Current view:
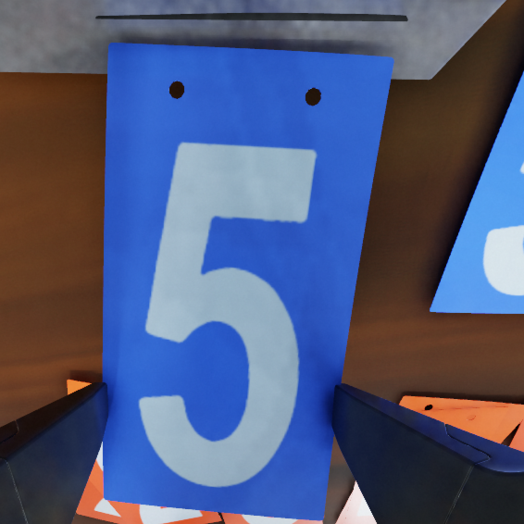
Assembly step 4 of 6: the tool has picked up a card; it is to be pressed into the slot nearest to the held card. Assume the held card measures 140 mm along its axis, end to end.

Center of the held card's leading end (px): [248, 45]
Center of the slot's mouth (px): [249, 16]
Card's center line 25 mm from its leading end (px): [241, 147]
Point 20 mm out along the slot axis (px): [243, 105]
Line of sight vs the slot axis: 52°
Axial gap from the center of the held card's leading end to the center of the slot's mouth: 2 mm
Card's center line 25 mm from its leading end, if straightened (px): [242, 147]
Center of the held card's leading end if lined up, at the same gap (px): [248, 27]
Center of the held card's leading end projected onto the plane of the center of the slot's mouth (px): [249, 35]

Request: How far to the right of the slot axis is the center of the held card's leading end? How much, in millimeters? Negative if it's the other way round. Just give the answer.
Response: 0

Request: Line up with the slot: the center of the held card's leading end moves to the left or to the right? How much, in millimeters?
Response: 0 mm

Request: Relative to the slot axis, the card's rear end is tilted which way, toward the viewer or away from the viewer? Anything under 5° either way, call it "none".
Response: none

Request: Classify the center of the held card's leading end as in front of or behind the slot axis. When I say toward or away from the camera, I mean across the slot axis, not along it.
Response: Behind

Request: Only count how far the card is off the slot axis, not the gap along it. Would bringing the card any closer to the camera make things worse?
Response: No
